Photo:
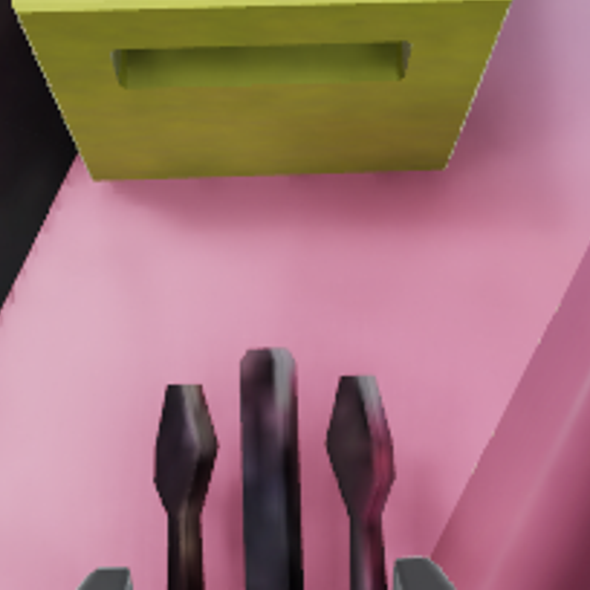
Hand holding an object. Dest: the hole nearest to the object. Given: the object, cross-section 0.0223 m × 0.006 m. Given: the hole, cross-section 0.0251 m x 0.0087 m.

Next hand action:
Swing the object's back end 7 degrees nearer to the camera, pivoting on its leading end. Twist it 27 degrees clockwise, as seen from its back end. Move the object 7.7 mm nearer to the camera. Then slide it straight in.
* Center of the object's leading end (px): (267, 348)
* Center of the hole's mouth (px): (262, 65)
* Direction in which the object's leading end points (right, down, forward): [-0.04, -0.98, 0.22]
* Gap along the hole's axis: 22.8 mm
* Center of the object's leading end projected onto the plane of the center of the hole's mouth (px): (259, 98)
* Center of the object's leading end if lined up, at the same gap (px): (270, 331)
